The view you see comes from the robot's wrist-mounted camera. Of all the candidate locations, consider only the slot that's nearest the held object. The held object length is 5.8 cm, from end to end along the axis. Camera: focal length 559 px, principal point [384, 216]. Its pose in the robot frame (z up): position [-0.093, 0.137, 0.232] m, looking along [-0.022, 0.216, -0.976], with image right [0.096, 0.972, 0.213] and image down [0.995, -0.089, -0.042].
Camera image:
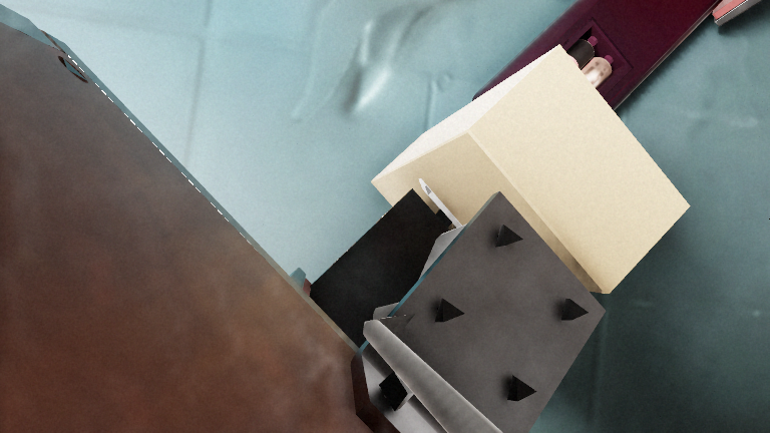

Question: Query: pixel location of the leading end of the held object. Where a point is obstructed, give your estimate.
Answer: [445, 215]
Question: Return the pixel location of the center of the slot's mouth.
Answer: [454, 221]
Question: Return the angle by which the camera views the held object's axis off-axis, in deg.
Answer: 71
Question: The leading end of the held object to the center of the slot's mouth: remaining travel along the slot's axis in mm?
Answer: 1 mm
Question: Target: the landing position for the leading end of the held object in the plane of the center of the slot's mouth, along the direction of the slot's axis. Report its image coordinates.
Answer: [448, 213]
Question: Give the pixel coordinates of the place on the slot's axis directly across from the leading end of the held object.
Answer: [451, 224]
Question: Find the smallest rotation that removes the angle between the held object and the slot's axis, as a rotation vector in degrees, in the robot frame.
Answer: [3, 2, 0]
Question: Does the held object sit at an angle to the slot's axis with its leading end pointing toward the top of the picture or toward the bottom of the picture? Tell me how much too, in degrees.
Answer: 1 deg up
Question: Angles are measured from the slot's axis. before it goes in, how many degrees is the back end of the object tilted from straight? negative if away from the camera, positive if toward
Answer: +4°
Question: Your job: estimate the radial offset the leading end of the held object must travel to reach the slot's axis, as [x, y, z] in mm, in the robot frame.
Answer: [2.8, 2.1, -0.9]
